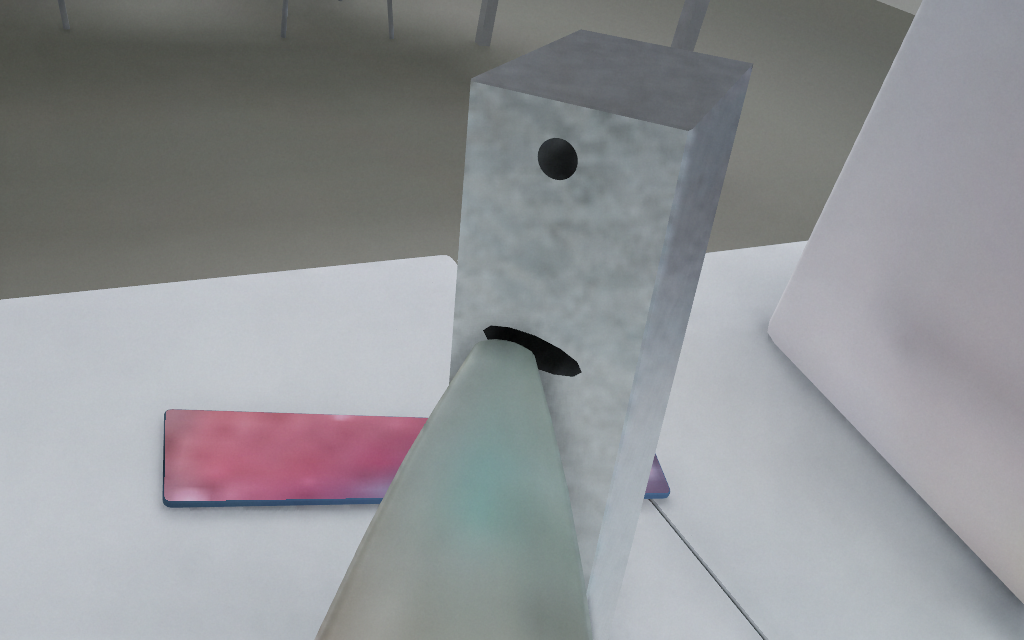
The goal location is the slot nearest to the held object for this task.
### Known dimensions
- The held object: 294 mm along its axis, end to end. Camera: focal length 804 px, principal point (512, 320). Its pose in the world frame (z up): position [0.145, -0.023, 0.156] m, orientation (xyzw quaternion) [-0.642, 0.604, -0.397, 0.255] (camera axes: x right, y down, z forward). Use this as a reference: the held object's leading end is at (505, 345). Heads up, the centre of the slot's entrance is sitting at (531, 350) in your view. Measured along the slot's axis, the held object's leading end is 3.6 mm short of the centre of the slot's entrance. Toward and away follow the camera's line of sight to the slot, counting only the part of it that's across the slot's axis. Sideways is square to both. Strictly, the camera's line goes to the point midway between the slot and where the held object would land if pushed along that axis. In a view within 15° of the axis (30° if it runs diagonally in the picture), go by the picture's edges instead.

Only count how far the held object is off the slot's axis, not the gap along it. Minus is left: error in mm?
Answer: -2.8 mm
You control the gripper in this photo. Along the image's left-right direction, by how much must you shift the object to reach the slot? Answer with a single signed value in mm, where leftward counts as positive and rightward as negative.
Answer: -2.8 mm
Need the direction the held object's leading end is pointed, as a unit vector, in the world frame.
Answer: [0.99, -0.13, -0.04]
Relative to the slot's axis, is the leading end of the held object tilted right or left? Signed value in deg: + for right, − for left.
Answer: -18
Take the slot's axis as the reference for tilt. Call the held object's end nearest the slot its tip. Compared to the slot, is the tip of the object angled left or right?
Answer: Left.
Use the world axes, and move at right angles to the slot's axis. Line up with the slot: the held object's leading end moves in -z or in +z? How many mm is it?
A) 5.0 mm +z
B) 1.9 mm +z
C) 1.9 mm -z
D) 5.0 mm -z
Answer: C
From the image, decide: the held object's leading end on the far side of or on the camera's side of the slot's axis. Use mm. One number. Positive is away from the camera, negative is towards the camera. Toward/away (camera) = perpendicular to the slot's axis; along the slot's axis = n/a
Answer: -0.9
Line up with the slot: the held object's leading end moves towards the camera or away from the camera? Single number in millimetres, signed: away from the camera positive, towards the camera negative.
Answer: +0.9
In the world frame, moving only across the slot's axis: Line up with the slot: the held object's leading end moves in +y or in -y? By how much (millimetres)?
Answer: -y, 2.0 mm
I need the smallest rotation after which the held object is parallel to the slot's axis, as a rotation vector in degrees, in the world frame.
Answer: [-1, -2, -20]
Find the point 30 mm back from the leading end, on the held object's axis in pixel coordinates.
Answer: (476, 537)
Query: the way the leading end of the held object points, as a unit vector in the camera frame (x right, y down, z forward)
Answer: [0.08, -0.51, 0.85]
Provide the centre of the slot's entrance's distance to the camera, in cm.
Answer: 9.7 cm
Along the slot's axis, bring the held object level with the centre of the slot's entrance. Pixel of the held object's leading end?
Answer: (518, 331)
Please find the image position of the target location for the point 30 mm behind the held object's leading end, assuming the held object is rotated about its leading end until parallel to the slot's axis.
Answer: (359, 506)
